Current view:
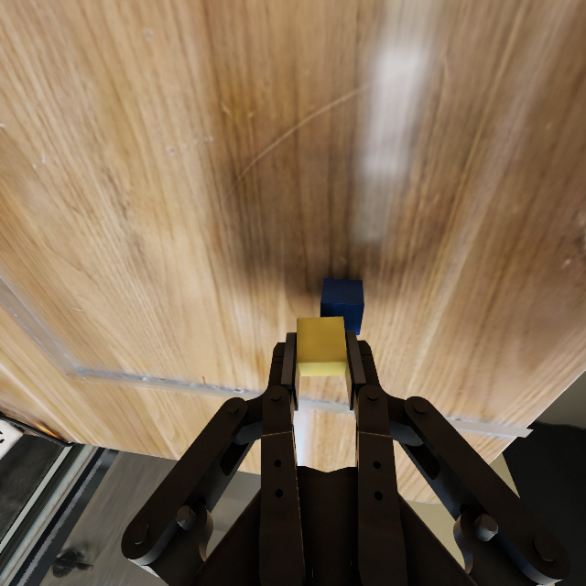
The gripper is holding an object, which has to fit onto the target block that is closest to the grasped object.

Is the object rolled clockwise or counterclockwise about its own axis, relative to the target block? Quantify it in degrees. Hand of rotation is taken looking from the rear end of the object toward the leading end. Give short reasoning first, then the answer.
Across its leading end, its midline runs from [298, 327] to [342, 325]
Matched to the target block, that would run from [298, 327] to [342, 326]
So it's rolled about 2° counterclockwise
Final answer: Counterclockwise, 2°
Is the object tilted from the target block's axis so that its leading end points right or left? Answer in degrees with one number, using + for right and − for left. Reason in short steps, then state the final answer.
Leading end at [320, 326]
20 mm back along its center line: [321, 359]
If it were straight, that would be at [317, 352]
The difference has a component of 4.5 px right
At about 1.84 px/mm, that's 4.5 / 1.84 = 2.4 mm
Its rear end leans asin(2.4 / 20) = 7° that way, so its leading end points left
Final answer: -7
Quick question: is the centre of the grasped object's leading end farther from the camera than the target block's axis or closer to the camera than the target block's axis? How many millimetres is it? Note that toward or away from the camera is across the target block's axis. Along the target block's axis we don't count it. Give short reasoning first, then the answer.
Leading end at [320, 326], target block at [340, 319]
Gap along the axis ≈ 6.7 mm
Pushed straight on, it lands at [321, 318]
Its miss has a component of 0.8 px farther from the camera
Scale that way ≈ 1.2 px/mm
Offset = 0.8 / 1.2 = 0.7 mm
Final answer: Farther, 0.7 mm
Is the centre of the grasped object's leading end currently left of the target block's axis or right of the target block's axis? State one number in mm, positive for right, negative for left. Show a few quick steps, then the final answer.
Leading end at [320, 326], target block at [340, 319]
Gap along the axis ≈ 6.7 mm
Pushed straight on, it lands at [321, 318]
Its miss has a component of 19.7 px left
Scale that way ≈ 1.66 px/mm
Offset = 19.7 / 1.66 = 11.9 mm
Final answer: -11.9
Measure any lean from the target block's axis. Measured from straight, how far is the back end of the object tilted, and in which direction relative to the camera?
20°, away from the camera
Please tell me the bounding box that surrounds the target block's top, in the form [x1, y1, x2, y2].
[319, 302, 365, 336]
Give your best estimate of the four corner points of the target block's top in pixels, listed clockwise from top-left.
[320, 302], [365, 305], [359, 336], [319, 332]
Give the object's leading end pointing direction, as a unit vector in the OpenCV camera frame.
[0.01, -0.85, 0.53]
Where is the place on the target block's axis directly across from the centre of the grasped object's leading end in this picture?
[340, 327]
